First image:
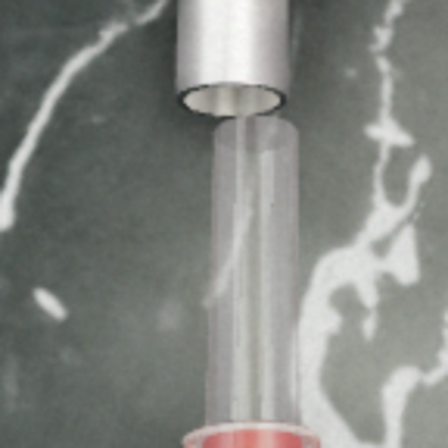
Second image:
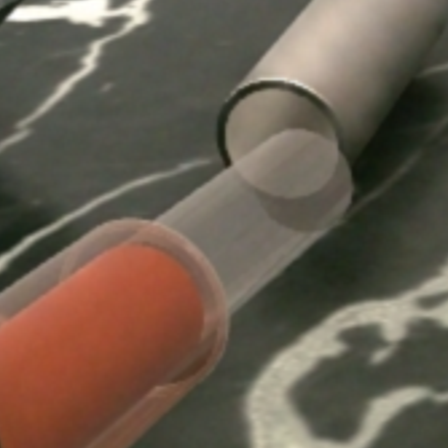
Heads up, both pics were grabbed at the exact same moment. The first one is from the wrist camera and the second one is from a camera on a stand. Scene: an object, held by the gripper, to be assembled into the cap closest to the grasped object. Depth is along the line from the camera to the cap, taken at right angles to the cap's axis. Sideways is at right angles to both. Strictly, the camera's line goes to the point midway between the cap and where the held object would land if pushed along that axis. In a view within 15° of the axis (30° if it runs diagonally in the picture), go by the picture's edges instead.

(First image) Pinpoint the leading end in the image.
[256, 134]
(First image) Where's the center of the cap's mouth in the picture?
[232, 101]
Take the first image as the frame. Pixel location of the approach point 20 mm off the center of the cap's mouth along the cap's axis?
[231, 263]
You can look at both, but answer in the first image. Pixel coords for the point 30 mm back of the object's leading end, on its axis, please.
[253, 376]
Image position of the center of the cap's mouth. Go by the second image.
[281, 144]
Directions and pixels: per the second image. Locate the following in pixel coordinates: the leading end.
[302, 181]
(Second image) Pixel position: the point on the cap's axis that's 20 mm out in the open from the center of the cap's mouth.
[210, 236]
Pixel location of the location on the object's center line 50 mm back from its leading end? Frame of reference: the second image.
[69, 367]
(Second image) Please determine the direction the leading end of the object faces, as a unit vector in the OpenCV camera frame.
[0.39, -0.31, 0.87]
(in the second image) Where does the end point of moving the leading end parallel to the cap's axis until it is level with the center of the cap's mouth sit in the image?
[313, 165]
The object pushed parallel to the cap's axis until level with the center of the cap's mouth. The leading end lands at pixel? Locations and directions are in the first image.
[256, 106]
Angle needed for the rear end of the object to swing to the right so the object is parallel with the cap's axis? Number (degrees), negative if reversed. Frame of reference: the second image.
7
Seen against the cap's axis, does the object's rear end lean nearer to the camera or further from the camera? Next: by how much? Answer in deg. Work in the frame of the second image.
Nearer, 7°
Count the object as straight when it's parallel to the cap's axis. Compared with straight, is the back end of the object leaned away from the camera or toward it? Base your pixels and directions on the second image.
Toward the camera
